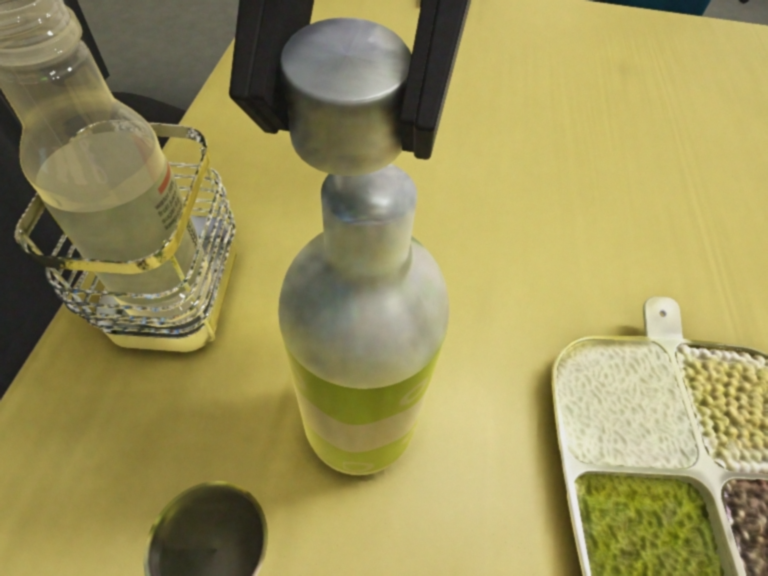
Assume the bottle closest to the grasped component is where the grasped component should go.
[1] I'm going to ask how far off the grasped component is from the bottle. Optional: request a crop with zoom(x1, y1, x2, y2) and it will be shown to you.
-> zoom(190, 0, 510, 320)
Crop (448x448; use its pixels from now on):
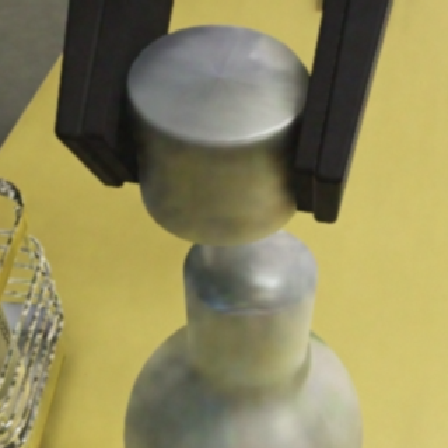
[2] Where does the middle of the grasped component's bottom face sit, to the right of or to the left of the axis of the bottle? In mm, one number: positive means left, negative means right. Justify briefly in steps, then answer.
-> Lower end at (222, 190), bottle at (251, 269)
Gap along the axis ≈ 18.0 mm
Pushed straight on, it lands at (222, 262)
Its miss has a component of 28.4 px left
Scale that way ≈ 4.99 px/mm
Offset = 28.4 / 4.99 = 5.7 mm
Answer: 5.7
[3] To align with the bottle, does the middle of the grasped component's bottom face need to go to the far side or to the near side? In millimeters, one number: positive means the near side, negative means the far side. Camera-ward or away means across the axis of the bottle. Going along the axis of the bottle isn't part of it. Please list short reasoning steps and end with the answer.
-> Lower end at (222, 190), bottle at (251, 269)
Gap along the axis ≈ 18.0 mm
Pushed straight on, it lands at (222, 262)
Its miss has a component of 5.5 px to the far side
Scale that way ≈ 3.58 px/mm
Offset = 5.5 / 3.58 = 1.5 mm
Answer: 1.5
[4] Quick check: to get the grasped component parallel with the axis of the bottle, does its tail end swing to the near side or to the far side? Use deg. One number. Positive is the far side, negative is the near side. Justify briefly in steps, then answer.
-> Lower end at (222, 190)
20 mm back along its center line: (219, 91)
If it were straight, that would be at (221, 85)
The difference has a component of 5.6 px to the near side
At about 3.71 px/mm, that's 5.6 / 3.71 = 1.5 mm
Its tail end leans asin(1.5 / 20) = 4° that way, so its lower end points to the far side
Answer: 4
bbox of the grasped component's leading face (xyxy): [141, 135, 302, 251]
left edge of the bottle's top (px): (182, 267)
